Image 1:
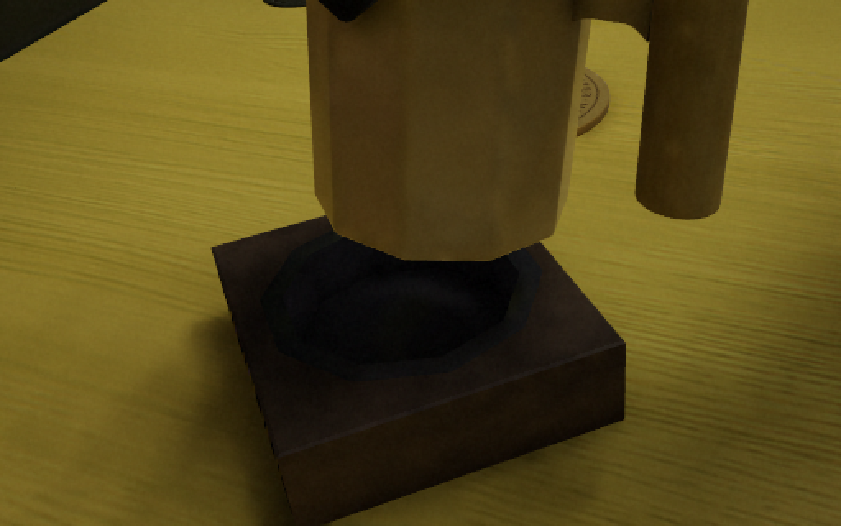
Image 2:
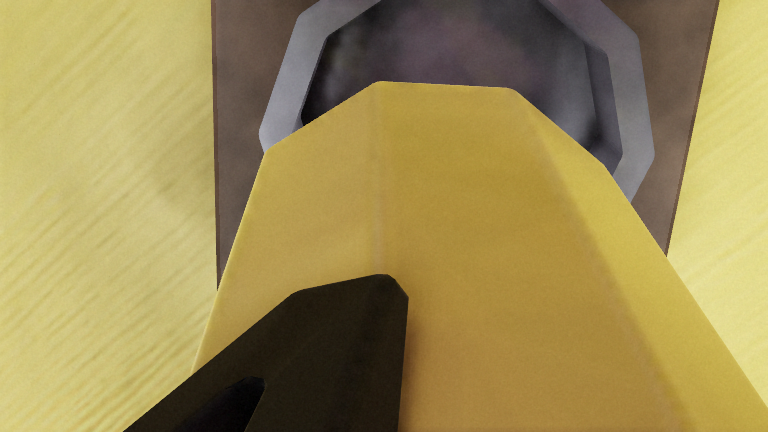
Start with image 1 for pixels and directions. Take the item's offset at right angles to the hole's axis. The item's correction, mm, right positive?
-17.4 mm

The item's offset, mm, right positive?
17.4 mm

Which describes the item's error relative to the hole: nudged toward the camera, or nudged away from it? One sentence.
It's nudged toward the camera.

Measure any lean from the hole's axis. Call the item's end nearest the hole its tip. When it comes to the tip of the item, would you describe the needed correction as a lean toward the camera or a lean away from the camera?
Away

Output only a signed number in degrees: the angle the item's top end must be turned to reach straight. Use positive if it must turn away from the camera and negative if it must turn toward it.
-3.7

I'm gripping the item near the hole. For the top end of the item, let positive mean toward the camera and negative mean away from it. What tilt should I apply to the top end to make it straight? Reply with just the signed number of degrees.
3.7

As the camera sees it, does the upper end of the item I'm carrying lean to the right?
Yes

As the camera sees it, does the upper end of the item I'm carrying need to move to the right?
No
